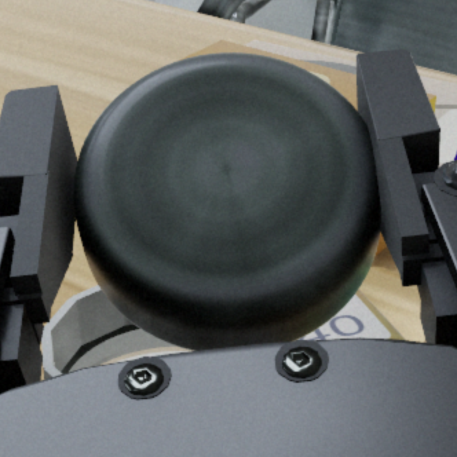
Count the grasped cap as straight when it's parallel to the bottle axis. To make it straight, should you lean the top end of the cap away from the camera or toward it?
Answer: away
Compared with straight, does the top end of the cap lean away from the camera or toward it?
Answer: toward
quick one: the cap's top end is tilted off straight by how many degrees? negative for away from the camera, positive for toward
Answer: +32°
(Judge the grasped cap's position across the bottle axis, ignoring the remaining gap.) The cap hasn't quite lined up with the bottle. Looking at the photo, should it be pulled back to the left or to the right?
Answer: It should be pulled back to the left.
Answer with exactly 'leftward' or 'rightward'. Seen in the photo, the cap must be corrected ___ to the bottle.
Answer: leftward
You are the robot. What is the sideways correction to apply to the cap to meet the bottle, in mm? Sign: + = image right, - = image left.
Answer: -10.4 mm
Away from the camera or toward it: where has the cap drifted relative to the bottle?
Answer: Away from it
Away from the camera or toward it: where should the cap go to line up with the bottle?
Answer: Toward it
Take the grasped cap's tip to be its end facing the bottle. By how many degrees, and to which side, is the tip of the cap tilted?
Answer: 3° to the right
